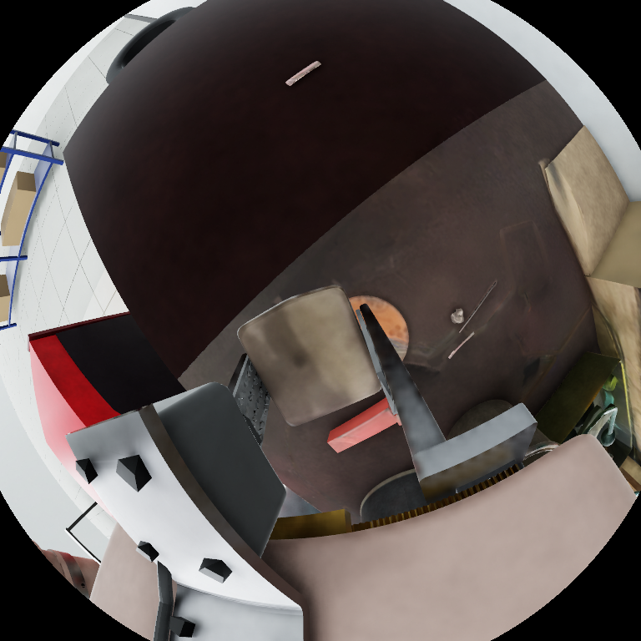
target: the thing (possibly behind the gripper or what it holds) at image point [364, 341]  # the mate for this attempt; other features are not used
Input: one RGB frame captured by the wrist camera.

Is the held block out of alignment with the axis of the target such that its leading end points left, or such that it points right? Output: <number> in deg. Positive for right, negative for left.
-0.3
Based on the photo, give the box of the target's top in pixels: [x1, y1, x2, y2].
[318, 295, 408, 382]
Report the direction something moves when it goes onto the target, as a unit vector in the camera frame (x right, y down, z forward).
[0.11, -0.18, 0.98]
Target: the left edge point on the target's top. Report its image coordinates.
[318, 340]
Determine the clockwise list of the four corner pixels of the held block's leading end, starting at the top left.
[240, 322], [336, 275], [384, 381], [291, 416]
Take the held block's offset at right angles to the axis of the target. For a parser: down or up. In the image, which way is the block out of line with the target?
up
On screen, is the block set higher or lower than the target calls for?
higher
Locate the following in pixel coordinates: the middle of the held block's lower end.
[311, 353]
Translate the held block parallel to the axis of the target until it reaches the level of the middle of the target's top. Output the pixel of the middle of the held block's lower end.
[329, 317]
